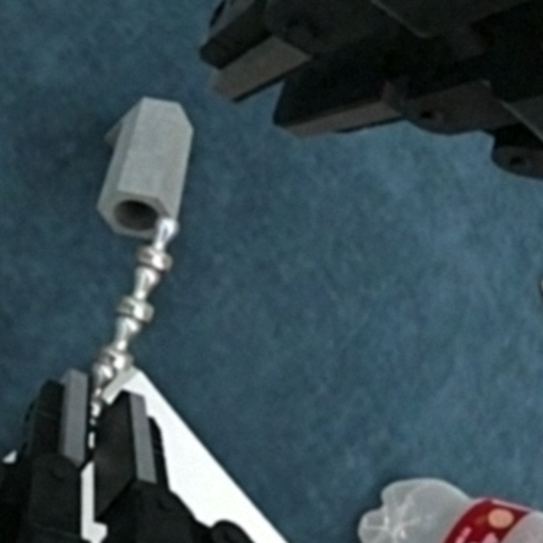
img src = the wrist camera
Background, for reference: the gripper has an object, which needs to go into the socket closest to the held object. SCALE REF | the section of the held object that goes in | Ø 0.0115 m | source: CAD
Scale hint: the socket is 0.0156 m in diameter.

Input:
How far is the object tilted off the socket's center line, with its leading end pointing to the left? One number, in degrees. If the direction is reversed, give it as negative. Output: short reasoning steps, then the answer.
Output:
Leading end at (169, 219)
50 mm back along its center line: (108, 370)
If it were straight, that would be at (138, 366)
The difference has a component of 26.6 px to the left
At about 3.59 px/mm, that's 26.6 / 3.59 = 7.4 mm
Its rear end leans asin(7.4 / 50) = 9° that way, so its leading end points to the right
Answer: -9

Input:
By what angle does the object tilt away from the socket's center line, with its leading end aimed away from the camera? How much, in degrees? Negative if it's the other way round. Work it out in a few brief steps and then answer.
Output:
If it were straight, the object would be seen about 52° from end-on
It's seen about 77° from end-on
Its rear end leans 77 - 52 = 25° further from the camera, so its leading end points nearer to the camera
Answer: -25

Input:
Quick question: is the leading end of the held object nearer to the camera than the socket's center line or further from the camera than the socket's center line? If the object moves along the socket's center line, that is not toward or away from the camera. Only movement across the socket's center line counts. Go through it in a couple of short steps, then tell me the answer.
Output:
Leading end at (169, 219), socket at (135, 215)
Gap along the axis ≈ 2.4 mm
Pushed straight in, it lands at (170, 213)
Its miss has a component of 10.2 px nearer to the camera
Scale that way ≈ 1.97 px/mm
Offset = 10.2 / 1.97 = 5.2 mm
Answer: nearer

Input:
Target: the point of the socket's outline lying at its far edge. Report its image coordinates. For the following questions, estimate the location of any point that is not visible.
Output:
(133, 230)

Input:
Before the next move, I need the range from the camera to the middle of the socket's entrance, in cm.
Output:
17.8 cm
